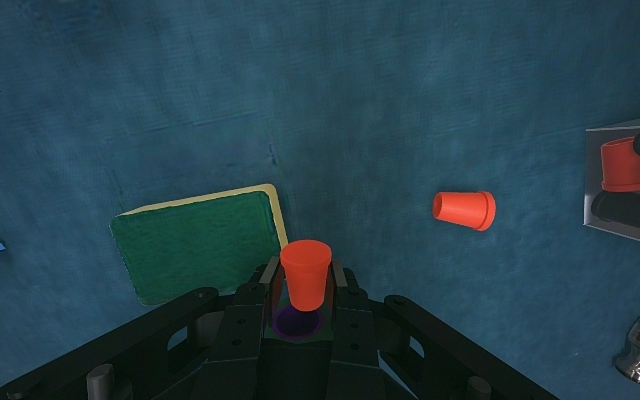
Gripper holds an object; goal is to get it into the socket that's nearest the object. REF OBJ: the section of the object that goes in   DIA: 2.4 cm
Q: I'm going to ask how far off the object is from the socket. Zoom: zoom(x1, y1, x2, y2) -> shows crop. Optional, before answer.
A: zoom(230, 210, 400, 380)
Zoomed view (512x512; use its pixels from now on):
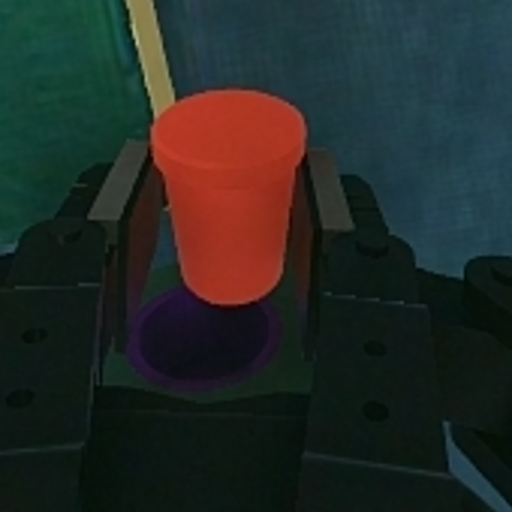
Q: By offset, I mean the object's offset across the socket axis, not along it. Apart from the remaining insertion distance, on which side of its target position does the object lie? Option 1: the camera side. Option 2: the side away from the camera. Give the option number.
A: 1
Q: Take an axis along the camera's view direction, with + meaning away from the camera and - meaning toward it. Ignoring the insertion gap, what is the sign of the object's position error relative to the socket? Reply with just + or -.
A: -
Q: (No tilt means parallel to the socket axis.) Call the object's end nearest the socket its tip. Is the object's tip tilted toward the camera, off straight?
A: No.
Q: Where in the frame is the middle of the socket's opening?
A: (204, 330)
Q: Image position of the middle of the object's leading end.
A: (232, 270)
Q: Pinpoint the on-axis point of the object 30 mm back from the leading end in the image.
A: (229, 141)
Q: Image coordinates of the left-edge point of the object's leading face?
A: (181, 274)
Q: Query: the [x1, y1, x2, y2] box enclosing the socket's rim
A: [137, 288, 269, 380]
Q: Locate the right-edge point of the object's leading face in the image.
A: (282, 266)
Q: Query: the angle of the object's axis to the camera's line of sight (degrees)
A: 50°
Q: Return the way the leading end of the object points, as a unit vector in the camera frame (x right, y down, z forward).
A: [0.01, 0.95, 0.31]
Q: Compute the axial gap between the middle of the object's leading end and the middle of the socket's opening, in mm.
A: 15.1 mm
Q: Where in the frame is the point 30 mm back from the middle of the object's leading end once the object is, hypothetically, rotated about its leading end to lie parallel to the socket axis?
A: (225, 134)
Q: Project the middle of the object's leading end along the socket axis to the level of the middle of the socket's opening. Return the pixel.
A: (235, 334)
